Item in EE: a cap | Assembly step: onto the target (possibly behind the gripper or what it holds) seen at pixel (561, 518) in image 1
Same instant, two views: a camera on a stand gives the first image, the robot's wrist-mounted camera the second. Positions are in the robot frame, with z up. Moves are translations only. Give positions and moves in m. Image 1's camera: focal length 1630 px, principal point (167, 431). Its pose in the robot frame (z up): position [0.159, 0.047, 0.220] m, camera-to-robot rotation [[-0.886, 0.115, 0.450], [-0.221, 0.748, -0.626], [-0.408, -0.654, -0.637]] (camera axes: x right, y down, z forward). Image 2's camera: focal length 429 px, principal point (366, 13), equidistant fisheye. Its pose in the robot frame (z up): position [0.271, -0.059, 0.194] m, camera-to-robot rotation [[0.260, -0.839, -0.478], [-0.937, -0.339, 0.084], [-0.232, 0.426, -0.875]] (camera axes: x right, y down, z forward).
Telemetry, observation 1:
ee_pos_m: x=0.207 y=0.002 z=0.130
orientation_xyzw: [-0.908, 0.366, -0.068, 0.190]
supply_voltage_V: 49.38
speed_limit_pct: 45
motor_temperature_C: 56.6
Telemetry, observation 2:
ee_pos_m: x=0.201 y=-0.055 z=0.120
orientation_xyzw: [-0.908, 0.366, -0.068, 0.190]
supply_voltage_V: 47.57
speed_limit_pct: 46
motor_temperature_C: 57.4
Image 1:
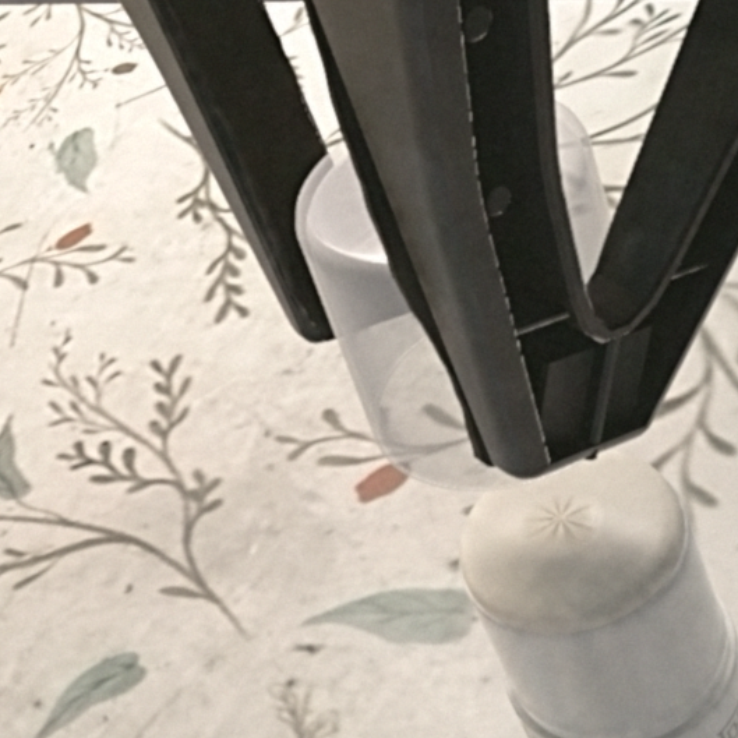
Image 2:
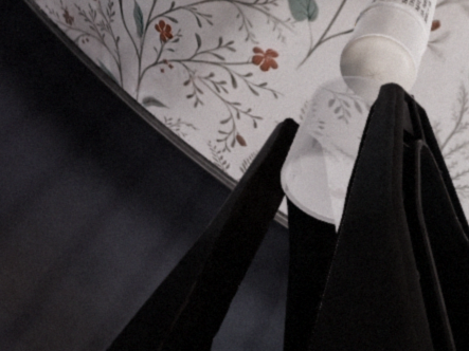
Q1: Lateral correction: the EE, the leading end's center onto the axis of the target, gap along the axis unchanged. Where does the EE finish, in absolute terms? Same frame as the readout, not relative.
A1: x=0.201 y=-0.055 z=0.120
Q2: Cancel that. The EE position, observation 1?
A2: x=0.207 y=0.002 z=0.130
